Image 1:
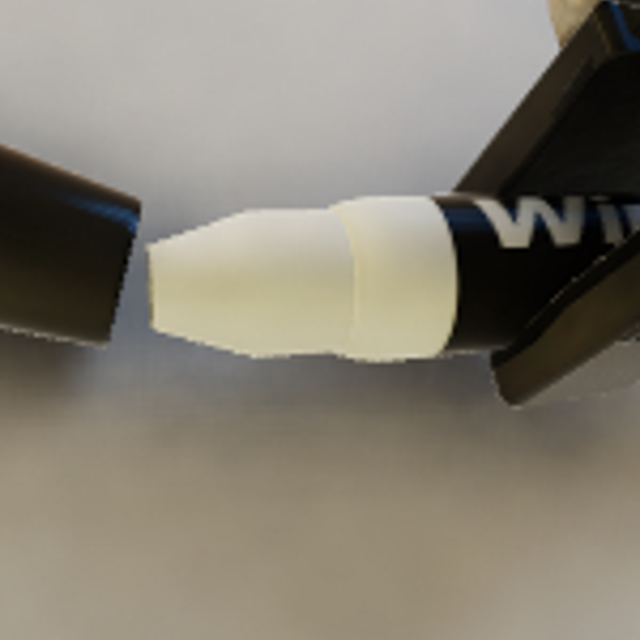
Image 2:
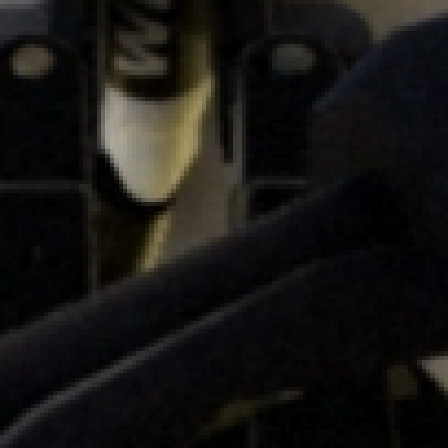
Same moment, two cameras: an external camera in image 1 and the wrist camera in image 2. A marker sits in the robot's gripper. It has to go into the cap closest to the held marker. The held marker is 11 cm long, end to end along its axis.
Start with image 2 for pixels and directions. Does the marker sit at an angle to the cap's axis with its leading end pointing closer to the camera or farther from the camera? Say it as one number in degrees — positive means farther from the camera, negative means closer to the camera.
+10
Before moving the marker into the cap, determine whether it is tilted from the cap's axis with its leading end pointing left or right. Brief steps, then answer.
Leading end at [150, 181]
30 mm back along its center line: [154, 48]
If it were straight, that would be at [209, 41]
The difference has a component of 47.9 px left
At about 6.85 px/mm, that's 47.9 / 6.85 = 7.0 mm
Its rear end leans asin(7.0 / 30) = 13° that way, so its leading end points right
Final answer: Right
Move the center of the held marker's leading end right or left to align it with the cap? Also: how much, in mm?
Left, 2.5 mm
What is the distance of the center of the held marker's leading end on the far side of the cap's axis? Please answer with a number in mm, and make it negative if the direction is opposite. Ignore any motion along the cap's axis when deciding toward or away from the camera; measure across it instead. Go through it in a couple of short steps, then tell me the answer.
Image 2: leading end at [150, 181], cap at [133, 181]
Image 1: leading end at [149, 287], cap at [121, 272]
Let g be the gap along the axis, d the offset away from image 2's camera, and s the offset to the right in image 2
s ≈ 2.5 mm
In image 2 it looks 1.1 mm out along the axis: 0.72 g + 0.7 d - 0.01 s = 1.1
In image 1 it looks 3.0 mm out along the axis: 1.0 g + 0.02 d - 0.02 s = 3.0
Solving: g = 3.1 mm, d = -1.6 mm
Final answer: -1.6
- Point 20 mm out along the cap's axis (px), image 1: [309, 321]
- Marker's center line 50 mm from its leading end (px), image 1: [586, 267]
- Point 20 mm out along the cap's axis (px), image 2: [170, 91]
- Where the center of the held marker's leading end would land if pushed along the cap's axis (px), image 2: [144, 194]
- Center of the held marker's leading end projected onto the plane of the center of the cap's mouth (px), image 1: [119, 278]
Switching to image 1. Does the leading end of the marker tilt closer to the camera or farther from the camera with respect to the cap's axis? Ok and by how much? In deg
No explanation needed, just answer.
Closer, 3°
